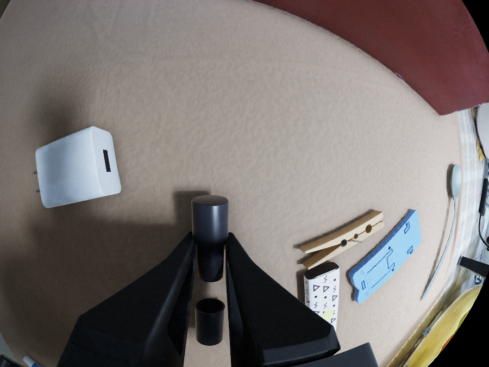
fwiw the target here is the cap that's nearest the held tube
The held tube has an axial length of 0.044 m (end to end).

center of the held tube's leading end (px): (210, 274)
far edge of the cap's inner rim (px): (210, 298)
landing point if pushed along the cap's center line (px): (210, 307)
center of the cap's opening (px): (210, 305)
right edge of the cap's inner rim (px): (223, 305)
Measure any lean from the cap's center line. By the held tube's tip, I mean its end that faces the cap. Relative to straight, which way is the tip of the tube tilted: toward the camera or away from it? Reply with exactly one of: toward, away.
away
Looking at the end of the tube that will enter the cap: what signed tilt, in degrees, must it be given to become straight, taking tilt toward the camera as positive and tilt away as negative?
8.8°
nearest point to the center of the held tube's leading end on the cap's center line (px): (210, 273)
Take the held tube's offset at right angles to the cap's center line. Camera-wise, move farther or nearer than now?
Farther
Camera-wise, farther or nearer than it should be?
Nearer
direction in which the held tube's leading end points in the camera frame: [0.00, 0.99, 0.10]
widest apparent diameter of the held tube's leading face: 25 px
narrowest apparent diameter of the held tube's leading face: 14 px
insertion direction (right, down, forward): [-0.02, 1.00, -0.05]
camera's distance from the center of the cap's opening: 13.1 cm
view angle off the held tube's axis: 52.7 degrees
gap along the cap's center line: 23 mm
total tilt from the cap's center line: 8.9 degrees
